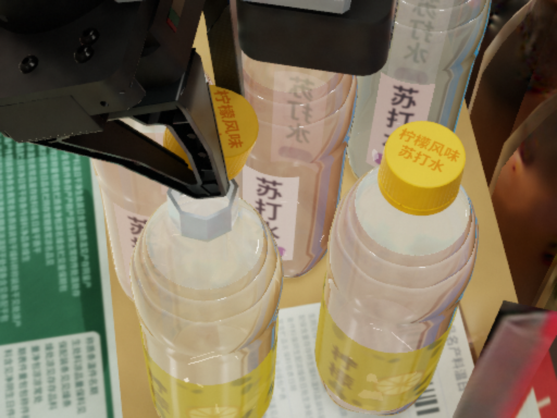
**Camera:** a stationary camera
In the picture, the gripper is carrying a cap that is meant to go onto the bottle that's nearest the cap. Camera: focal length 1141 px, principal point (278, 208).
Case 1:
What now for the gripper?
Tilt the cap's upper end 15° left and 5° away from the camera, pivoting on its bottom. Move the cap 1.7 mm left and 14.9 mm toward the camera. Then slide it straight on.
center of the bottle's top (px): (202, 189)
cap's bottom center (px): (205, 146)
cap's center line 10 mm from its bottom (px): (212, 132)
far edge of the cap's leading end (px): (204, 109)
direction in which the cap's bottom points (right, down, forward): [-0.30, 0.45, 0.84]
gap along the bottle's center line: 5.3 mm
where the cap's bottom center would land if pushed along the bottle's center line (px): (205, 154)
